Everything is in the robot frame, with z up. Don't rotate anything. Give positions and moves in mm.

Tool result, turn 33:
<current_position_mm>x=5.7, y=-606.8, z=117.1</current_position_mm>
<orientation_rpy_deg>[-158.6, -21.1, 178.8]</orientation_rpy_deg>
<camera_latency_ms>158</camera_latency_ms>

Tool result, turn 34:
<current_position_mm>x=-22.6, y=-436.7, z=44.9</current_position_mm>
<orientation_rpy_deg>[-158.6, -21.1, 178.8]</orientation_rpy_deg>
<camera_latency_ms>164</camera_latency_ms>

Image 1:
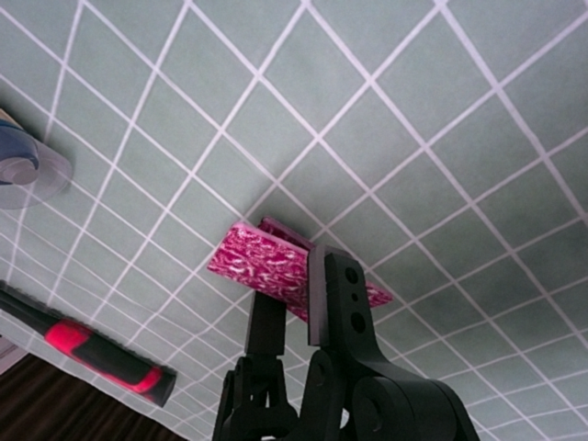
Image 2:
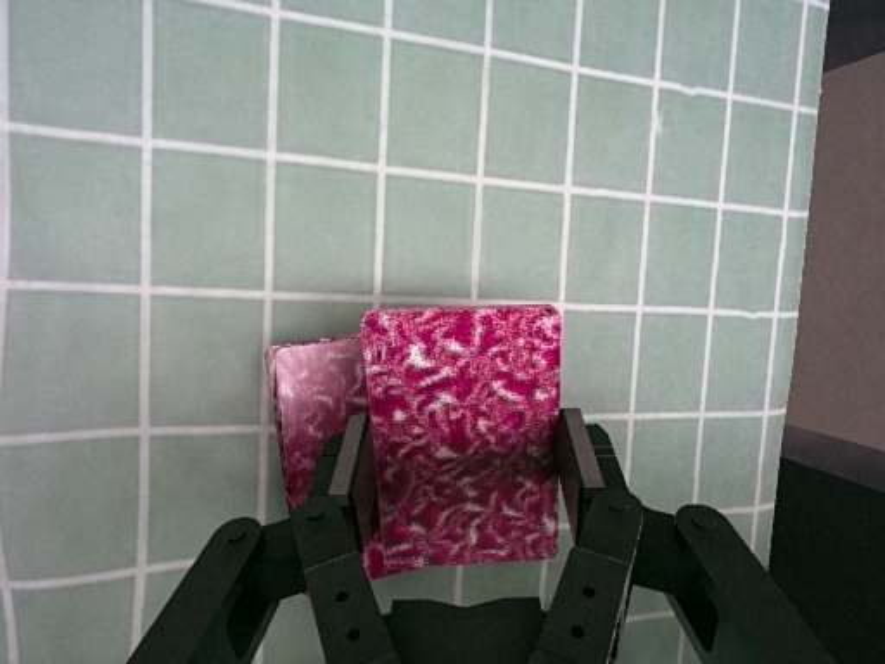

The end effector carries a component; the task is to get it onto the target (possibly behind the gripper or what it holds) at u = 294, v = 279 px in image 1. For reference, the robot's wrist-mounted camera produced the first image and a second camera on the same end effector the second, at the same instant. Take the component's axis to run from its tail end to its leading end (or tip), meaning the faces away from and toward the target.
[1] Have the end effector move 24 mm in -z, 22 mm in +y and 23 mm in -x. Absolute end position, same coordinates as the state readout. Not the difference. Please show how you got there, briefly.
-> Now at x=-22.6, y=-436.7, z=44.9
Move by x=-23.0, y=22.0, z=-24.0
x: -22.6 - 23.0 = -45.6
y: -436.7 + 22.0 = -414.7
z: 44.9 - 24.0 = 20.9
Answer: x=-45.6, y=-414.7, z=20.9

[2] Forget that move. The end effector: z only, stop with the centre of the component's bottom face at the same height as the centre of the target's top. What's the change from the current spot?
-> x=0.0, y=0.0, z=-30.6
